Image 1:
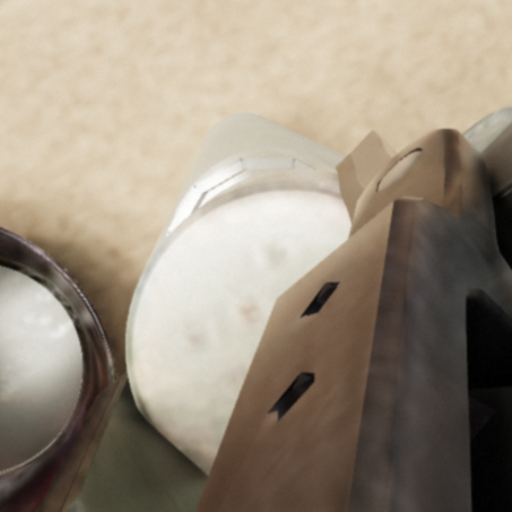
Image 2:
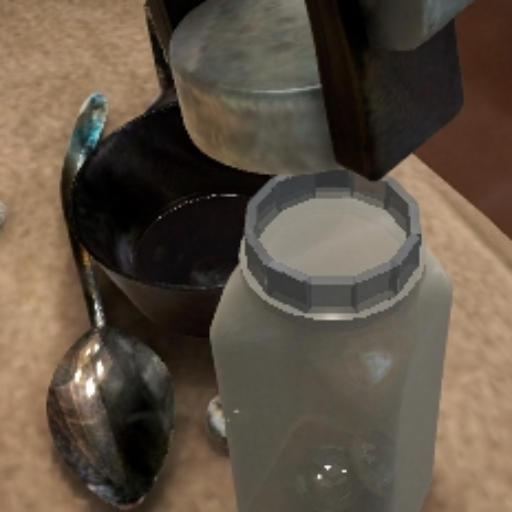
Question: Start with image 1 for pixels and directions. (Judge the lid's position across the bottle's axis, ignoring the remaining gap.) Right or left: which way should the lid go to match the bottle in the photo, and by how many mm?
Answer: Left, 6.2 mm

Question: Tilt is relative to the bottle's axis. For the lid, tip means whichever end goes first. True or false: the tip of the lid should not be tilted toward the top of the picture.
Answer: True

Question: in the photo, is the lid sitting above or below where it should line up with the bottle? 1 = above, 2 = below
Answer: 2

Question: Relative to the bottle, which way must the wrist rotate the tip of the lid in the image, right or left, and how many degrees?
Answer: Left, 2 degrees
